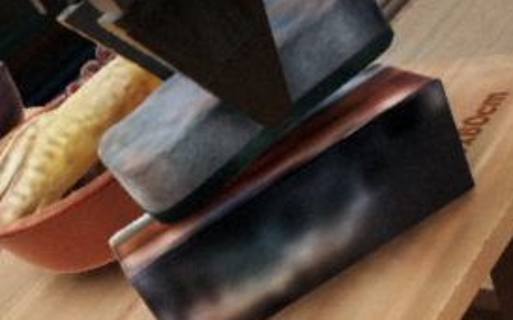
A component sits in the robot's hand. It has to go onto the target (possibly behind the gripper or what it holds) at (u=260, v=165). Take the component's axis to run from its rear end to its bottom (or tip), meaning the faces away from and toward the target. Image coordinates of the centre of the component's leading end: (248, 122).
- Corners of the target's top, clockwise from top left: (106, 239), (378, 59), (442, 78), (130, 281)
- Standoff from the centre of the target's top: 15.5 mm
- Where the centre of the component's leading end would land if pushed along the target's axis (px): (263, 152)
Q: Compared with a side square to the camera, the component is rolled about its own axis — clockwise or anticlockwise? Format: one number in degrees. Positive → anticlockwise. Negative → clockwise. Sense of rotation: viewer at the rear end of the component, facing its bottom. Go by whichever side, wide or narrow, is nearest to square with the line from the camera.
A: +13
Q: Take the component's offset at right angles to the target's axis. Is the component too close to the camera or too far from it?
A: Too far
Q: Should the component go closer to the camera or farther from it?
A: Closer
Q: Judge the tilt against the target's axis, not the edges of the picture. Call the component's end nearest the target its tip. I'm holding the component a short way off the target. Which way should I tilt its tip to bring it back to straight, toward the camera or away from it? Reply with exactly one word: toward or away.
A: away
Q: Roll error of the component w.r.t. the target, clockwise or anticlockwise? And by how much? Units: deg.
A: Anticlockwise, 2°
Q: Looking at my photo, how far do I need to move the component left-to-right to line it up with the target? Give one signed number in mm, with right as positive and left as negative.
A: -3.5 mm
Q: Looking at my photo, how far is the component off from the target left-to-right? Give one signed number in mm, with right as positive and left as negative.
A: +3.5 mm
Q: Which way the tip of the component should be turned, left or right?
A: It should be turned to the left.
